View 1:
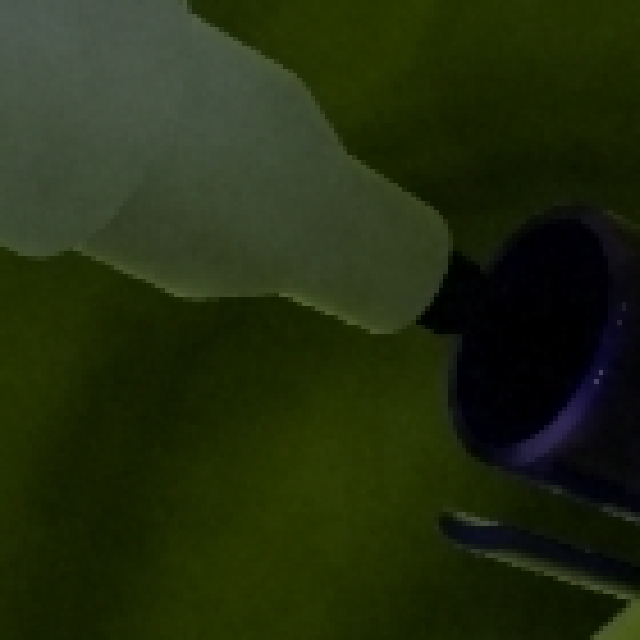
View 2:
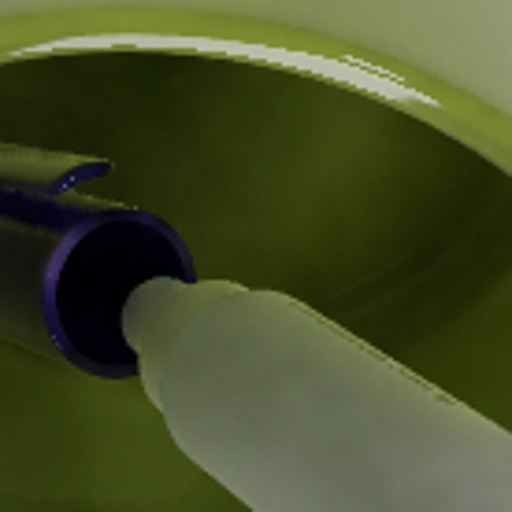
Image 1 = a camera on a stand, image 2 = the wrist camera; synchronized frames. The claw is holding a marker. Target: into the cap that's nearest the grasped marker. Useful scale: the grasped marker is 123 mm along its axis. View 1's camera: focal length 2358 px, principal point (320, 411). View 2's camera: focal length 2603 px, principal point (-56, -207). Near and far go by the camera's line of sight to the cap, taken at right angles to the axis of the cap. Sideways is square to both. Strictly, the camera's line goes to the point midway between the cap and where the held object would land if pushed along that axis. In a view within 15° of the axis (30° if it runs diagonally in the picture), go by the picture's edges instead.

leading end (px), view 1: (498, 319)
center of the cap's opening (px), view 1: (530, 332)
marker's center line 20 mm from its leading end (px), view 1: (222, 178)
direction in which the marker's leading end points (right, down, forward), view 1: [0.73, 0.32, 0.61]
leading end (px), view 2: (132, 297)
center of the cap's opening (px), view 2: (122, 293)
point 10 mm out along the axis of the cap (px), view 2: (173, 310)
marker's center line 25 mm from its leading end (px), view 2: (234, 371)
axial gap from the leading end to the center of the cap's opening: 2.4 mm
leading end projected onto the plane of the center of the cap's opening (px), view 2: (120, 293)
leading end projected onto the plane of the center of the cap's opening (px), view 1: (531, 333)
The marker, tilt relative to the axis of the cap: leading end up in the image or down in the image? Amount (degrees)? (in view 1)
3° down
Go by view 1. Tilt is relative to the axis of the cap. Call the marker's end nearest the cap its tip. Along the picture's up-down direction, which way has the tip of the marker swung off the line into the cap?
Downward
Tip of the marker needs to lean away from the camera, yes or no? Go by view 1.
No
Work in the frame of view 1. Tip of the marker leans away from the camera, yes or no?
Yes
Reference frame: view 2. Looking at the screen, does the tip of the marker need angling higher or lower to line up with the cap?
Lower
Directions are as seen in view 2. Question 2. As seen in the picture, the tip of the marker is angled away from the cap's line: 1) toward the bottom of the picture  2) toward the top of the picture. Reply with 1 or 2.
2
